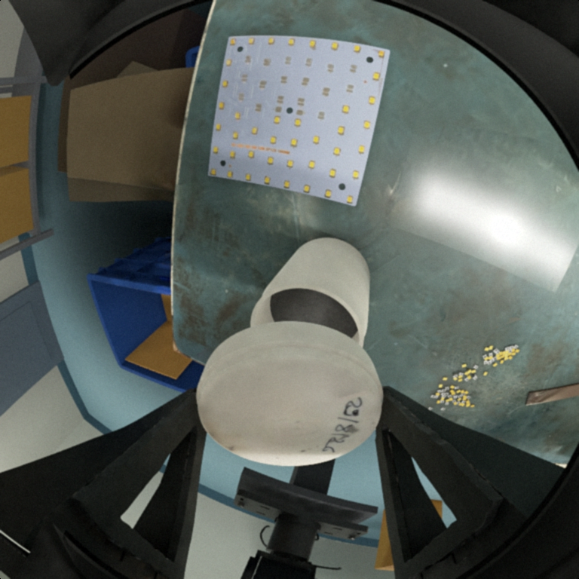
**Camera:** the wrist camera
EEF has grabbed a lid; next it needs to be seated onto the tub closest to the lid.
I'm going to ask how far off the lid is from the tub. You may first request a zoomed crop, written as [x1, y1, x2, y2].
[190, 200, 460, 470]
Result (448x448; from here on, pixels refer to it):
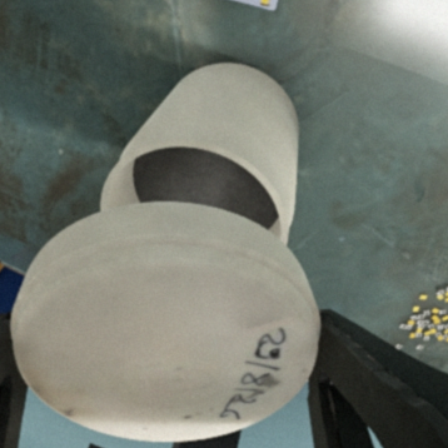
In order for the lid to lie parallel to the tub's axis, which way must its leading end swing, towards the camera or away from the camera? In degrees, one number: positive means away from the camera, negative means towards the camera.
-4
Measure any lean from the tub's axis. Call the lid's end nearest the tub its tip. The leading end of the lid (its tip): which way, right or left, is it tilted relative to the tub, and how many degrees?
Left, 15°
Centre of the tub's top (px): (190, 227)
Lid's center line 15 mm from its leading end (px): (165, 373)
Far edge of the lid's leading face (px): (135, 392)
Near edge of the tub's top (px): (221, 146)
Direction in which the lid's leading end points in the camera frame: [0.01, -0.46, 0.89]
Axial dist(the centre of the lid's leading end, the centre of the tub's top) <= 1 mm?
No
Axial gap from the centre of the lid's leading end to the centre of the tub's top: 34 mm
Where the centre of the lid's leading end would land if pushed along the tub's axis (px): (200, 229)
